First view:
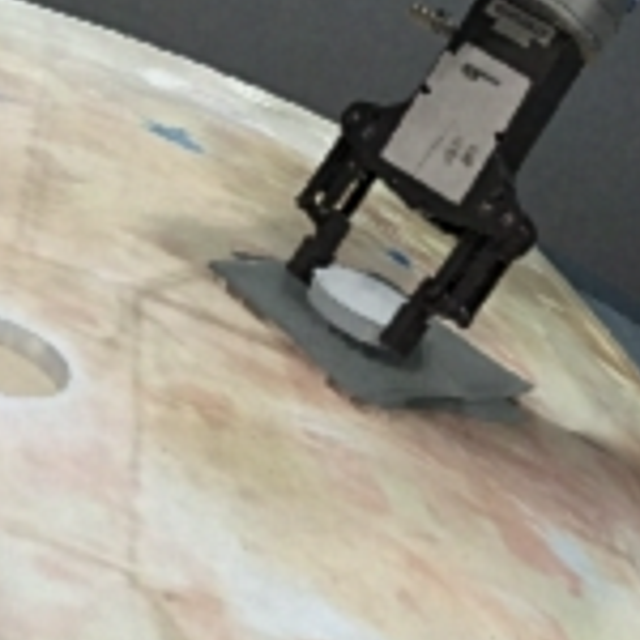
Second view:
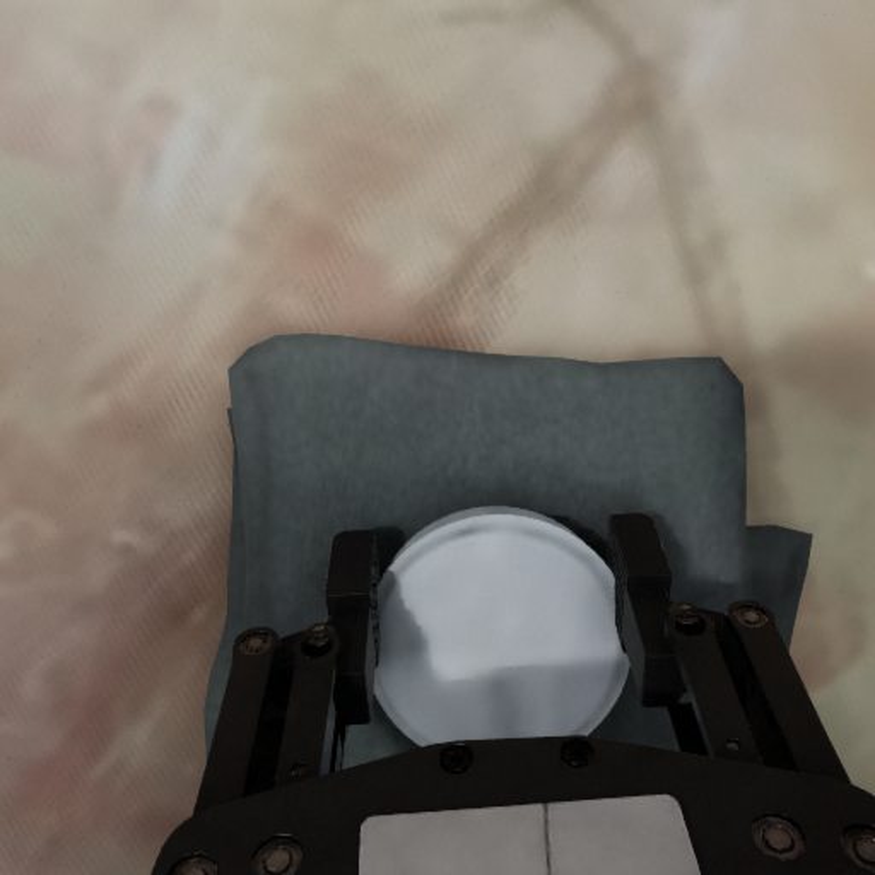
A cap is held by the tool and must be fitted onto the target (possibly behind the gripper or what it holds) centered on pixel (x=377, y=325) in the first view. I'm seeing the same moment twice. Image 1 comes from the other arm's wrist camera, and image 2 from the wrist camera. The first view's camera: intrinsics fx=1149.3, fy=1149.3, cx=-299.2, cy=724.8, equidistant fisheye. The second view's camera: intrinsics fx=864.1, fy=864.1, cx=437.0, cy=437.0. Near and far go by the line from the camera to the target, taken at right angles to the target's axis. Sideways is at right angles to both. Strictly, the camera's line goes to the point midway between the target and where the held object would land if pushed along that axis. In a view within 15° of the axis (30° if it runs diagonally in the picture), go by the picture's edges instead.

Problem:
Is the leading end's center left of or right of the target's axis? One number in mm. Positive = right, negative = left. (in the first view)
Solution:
-7.3
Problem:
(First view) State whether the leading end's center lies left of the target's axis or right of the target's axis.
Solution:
Left
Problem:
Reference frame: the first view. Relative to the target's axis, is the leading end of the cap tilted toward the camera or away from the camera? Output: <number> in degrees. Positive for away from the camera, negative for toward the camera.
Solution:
3
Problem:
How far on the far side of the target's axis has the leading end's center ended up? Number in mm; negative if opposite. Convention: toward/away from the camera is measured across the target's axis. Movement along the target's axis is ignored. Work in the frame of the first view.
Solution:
-15.7
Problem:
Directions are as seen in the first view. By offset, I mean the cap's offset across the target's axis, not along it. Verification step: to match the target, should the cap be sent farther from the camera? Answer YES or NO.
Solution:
YES
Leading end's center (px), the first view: (361, 317)
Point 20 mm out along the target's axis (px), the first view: (396, 286)
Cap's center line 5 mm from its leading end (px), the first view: (366, 307)
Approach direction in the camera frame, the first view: [-0.14, 0.65, 0.74]
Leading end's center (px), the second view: (494, 624)
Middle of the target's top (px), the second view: (500, 690)
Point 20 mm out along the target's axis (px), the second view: (507, 745)
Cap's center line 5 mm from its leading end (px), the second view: (496, 634)
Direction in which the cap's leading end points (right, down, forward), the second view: [0.00, -0.18, 0.98]
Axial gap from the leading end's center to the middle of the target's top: 4.3 mm
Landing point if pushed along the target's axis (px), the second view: (493, 615)
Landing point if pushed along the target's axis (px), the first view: (357, 326)
